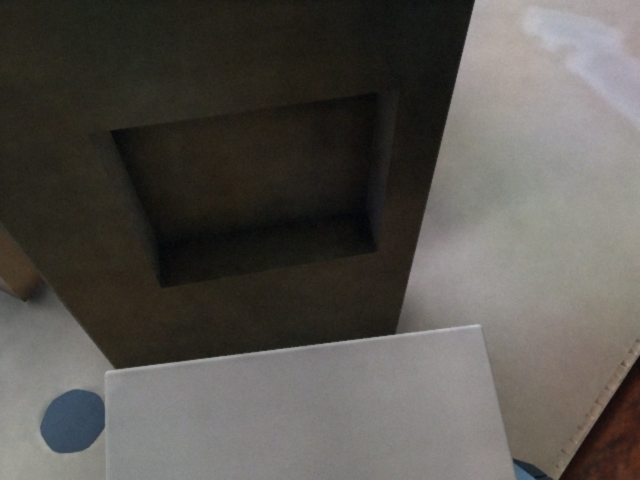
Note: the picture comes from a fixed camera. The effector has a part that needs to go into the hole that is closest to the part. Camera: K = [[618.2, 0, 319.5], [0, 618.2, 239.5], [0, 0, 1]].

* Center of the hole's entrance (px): [261, 204]
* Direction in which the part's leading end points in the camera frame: [-0.13, -0.93, 0.34]
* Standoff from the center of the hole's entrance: 41 mm
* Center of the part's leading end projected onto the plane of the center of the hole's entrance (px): [266, 210]
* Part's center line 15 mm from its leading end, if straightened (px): [309, 450]
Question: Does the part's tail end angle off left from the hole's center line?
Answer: Yes
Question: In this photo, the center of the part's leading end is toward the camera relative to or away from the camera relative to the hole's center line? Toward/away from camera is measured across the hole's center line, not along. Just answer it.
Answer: Away
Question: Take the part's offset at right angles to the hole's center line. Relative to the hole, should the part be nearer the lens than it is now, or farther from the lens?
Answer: Nearer
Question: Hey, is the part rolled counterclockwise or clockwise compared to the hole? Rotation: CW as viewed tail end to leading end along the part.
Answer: Clockwise
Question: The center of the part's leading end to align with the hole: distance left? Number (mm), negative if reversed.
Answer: 1
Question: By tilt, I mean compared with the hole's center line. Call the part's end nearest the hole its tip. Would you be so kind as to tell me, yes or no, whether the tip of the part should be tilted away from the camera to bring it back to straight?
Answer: Yes
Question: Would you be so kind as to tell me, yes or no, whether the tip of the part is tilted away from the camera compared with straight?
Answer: No
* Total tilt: 13 degrees
